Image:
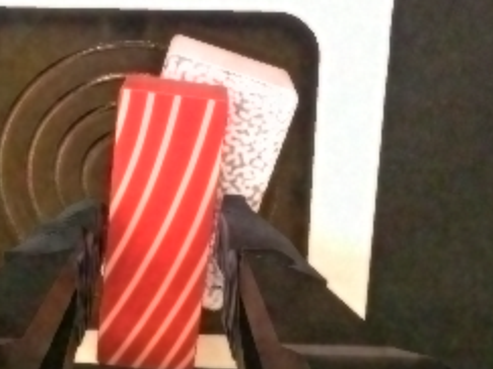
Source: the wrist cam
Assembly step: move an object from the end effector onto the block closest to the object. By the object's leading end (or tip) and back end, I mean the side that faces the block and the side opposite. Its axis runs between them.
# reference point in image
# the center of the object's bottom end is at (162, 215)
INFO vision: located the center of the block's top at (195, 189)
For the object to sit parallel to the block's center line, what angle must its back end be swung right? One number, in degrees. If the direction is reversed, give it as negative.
0

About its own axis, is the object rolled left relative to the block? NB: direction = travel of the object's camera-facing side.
yes

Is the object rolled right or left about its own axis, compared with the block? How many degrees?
left, 11°

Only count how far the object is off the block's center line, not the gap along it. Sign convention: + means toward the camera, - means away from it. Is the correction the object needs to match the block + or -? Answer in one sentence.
The correction is +.

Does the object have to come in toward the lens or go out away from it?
in

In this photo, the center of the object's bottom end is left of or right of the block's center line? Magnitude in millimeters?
left, 7.9 mm

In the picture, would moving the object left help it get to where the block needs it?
No

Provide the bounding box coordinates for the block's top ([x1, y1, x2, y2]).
[96, 49, 303, 315]

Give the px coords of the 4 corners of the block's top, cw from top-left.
(167, 49), (303, 91), (220, 315), (96, 278)

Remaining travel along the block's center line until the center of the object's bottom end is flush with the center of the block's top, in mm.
10.7 mm

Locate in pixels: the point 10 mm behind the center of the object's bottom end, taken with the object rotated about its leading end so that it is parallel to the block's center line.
(158, 239)

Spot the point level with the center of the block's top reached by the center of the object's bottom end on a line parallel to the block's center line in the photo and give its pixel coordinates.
(166, 193)

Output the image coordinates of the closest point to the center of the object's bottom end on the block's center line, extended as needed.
(193, 211)
